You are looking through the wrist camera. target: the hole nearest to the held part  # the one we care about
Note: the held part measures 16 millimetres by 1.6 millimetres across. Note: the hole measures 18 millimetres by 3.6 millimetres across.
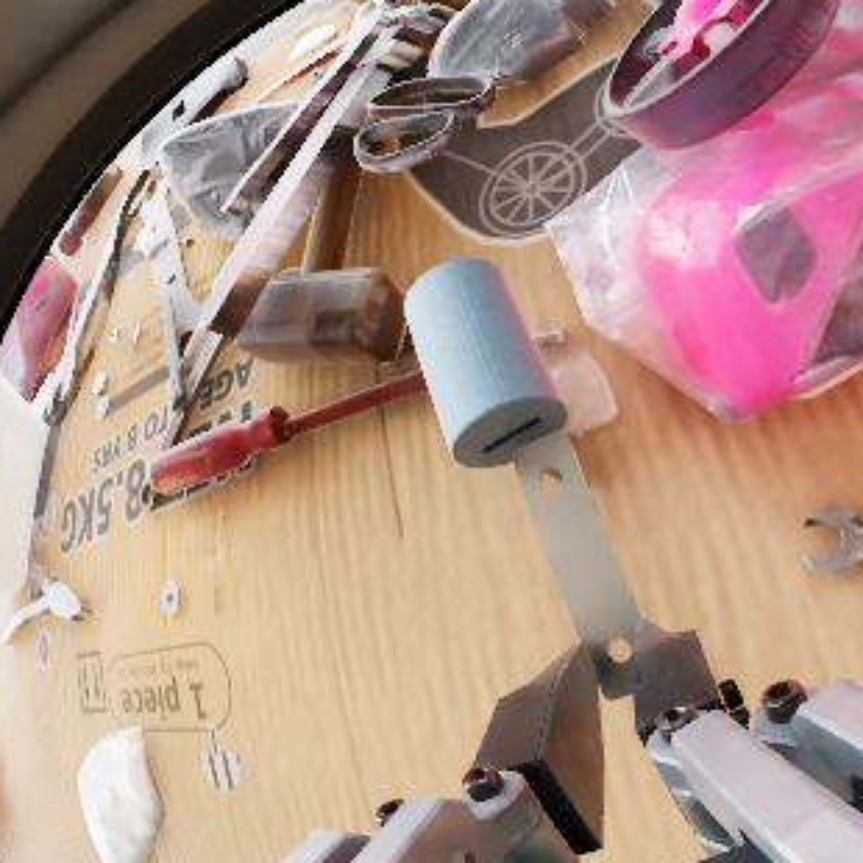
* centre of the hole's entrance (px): (510, 435)
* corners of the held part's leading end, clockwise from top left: (509, 452), (564, 427), (565, 429), (511, 453)
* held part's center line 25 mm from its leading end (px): (571, 530)
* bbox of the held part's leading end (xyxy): [509, 427, 565, 453]
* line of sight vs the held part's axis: 71°
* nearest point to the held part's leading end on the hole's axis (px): (515, 446)
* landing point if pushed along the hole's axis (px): (532, 429)
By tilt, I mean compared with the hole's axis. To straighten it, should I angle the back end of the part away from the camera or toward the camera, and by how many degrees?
Toward the camera, 6 degrees
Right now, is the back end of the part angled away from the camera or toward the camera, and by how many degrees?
Away from the camera, 6 degrees
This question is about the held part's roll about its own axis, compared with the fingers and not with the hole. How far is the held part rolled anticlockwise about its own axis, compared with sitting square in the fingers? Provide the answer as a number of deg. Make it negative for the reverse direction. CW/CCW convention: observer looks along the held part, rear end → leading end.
3
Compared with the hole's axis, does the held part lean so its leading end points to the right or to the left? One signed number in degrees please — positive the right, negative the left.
4
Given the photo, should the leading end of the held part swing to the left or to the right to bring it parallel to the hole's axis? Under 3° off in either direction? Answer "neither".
left
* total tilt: 7°
